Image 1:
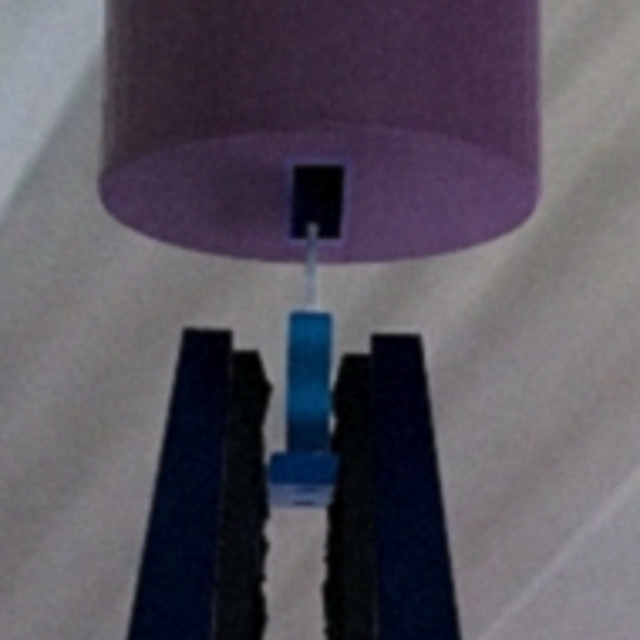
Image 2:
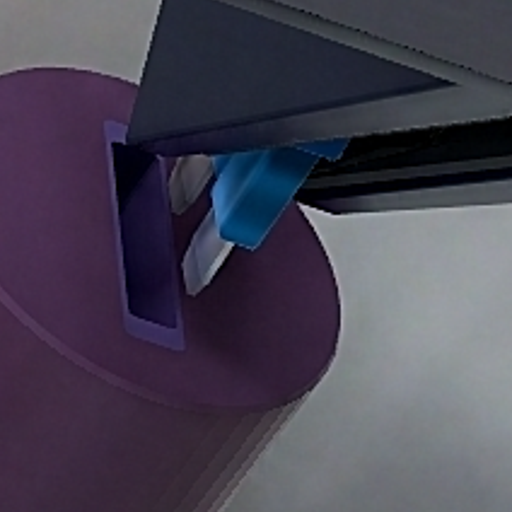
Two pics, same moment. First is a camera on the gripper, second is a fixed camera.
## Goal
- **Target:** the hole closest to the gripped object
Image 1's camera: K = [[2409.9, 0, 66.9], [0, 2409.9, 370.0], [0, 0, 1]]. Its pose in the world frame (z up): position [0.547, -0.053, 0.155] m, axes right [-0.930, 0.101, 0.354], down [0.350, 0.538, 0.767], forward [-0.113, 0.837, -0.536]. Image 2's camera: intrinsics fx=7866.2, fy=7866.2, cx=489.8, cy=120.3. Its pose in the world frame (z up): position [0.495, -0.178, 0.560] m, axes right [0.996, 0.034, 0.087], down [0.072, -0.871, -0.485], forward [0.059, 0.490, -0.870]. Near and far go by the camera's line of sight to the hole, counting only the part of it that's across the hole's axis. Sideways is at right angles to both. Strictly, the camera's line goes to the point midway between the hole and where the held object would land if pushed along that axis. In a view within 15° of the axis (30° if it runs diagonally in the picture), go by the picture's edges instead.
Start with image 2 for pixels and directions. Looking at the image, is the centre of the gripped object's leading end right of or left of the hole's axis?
Right
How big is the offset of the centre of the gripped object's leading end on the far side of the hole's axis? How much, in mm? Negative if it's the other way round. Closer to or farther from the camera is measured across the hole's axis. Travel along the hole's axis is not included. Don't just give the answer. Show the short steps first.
Image 2: leading end at (180, 239), hole at (144, 234)
Image 1: leading end at (311, 241), hole at (316, 203)
Let g be the gap along the axis, d the offset away from image 2's camera, and s the offset to the right in image 2
s ≈ 2.4 mm
In image 2 it looks 1.2 mm out along the axis: 0.81 g + 0.59 d = 1.2
In image 1 it looks -0.3 mm across the axis (right is positive): -0.47 d - 0.88 s = -0.3
Solving: g = 4.3 mm, d = -3.9 mm
So: -3.9
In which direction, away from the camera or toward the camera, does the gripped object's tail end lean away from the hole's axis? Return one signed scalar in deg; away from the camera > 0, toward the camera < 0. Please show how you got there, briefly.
Leading end at (180, 239)
10 mm back along its center line: (245, 139)
If it were straight, that would be at (246, 147)
The difference has a component of 6.8 px away from the camera
At about 8.05 px/mm, that's 6.8 / 8.05 = 0.8 mm
Its tail end leans asin(0.8 / 10) = 5° that way, so its leading end points toward the camera
So: 5
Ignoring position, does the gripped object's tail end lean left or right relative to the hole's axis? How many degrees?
Left, 3°
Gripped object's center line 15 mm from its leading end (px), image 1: (306, 443)
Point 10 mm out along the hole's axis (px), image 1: (313, 331)
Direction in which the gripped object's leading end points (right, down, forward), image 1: [0.04, -0.99, 0.14]
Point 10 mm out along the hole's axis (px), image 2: (208, 143)
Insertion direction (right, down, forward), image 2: [-0.49, 0.67, 0.56]
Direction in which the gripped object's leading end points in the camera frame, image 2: [-0.48, 0.73, 0.49]
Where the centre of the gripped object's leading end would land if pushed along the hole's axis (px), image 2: (152, 278)
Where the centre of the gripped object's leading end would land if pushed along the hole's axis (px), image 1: (312, 185)
